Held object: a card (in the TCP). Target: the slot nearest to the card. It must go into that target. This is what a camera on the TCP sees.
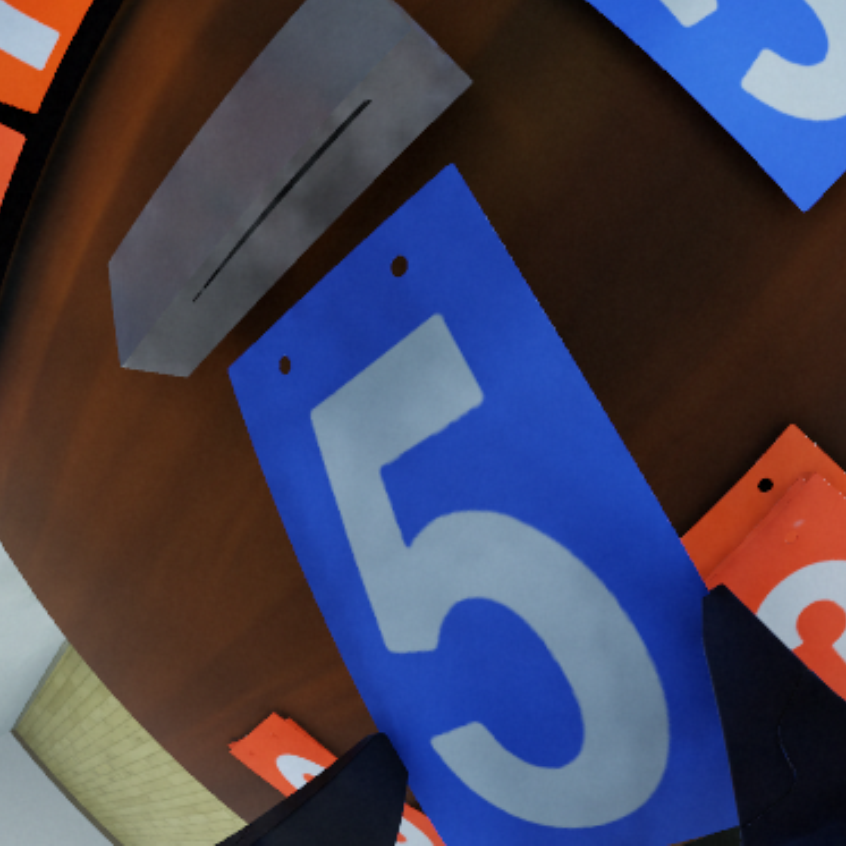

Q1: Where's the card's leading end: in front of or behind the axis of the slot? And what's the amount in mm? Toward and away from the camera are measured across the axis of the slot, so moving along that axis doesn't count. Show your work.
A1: Leading end at (319, 277), slot at (268, 209)
Gap along the axis ≈ 29.8 mm
Pushed straight in, it lands at (284, 191)
Its miss has a component of 11.5 px toward the viewer
Scale that way ≈ 2.69 px/mm
Offset = 11.5 / 2.69 = 4.3 mm
Answer: in front, 4.3 mm

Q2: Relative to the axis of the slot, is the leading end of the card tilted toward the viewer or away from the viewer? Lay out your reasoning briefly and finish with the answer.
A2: Leading end at (319, 277)
50 mm back along its center line: (417, 481)
If it were straight, that would be at (409, 481)
The difference has a component of 3.8 px away from the viewer
At about 1.19 px/mm, that's 3.8 / 1.19 = 3.2 mm
Its tail end leans asin(3.2 / 50) = 4° that way, so its leading end points toward the viewer
Answer: toward

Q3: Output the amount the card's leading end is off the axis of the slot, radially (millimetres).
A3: 7.1 mm
